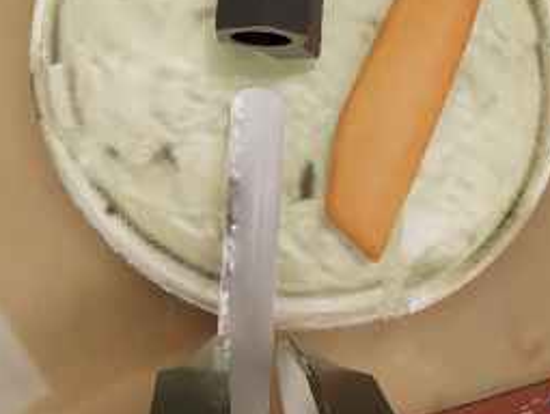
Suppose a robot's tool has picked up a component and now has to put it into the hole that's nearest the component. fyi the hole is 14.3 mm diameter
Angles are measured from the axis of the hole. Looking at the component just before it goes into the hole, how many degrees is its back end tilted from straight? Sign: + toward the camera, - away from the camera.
+11°

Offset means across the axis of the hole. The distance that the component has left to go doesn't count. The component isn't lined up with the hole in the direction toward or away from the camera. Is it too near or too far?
Too far

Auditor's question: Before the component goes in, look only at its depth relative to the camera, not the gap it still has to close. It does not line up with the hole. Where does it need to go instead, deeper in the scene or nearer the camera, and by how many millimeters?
Nearer the camera, 5.8 mm

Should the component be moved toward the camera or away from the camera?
toward the camera
